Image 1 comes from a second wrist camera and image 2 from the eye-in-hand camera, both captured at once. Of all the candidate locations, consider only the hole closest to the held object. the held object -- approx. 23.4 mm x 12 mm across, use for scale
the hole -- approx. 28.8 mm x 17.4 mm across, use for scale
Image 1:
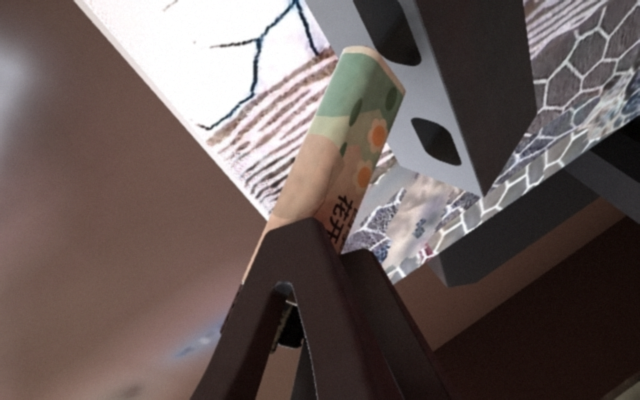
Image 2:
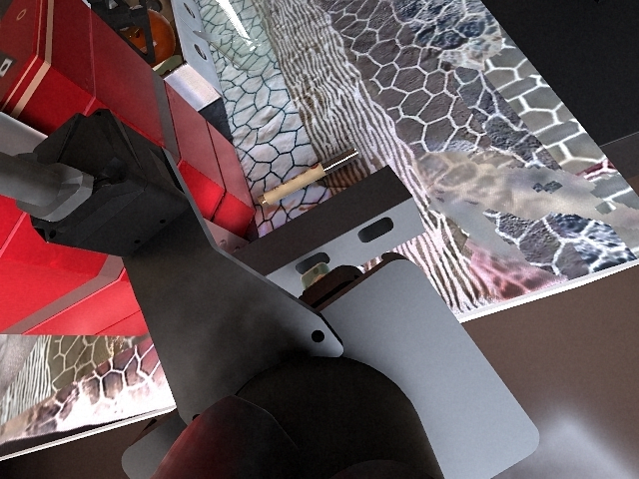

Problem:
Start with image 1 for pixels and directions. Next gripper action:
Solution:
Tilt the held object's rear end 12° left, pivoting on its leading end. Roll it 4° clockwise, as seen from its rear end. Move the held object 4.2 mm left and 2.7 mm away from the camera. Then guide it straight in.
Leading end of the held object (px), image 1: (376,70)
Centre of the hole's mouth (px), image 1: (387,29)
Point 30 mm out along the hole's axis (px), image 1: (329,109)
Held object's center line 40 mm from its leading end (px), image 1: (321,199)
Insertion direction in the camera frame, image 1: [0.57, -0.80, 0.17]
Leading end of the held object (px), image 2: (314,272)
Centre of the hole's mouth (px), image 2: (312,263)
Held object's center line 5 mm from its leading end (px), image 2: (316,276)
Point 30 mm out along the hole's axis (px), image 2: (320,293)
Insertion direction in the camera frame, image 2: [-0.22, -0.68, 0.70]
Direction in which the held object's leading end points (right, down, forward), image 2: [-0.24, -0.51, 0.83]
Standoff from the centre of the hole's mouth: 13.6 mm
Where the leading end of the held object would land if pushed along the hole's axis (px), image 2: (311,260)
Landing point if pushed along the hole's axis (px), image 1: (402,34)
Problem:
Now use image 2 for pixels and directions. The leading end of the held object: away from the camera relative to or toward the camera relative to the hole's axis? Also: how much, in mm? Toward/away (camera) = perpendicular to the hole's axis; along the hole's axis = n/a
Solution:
Toward, 5.0 mm
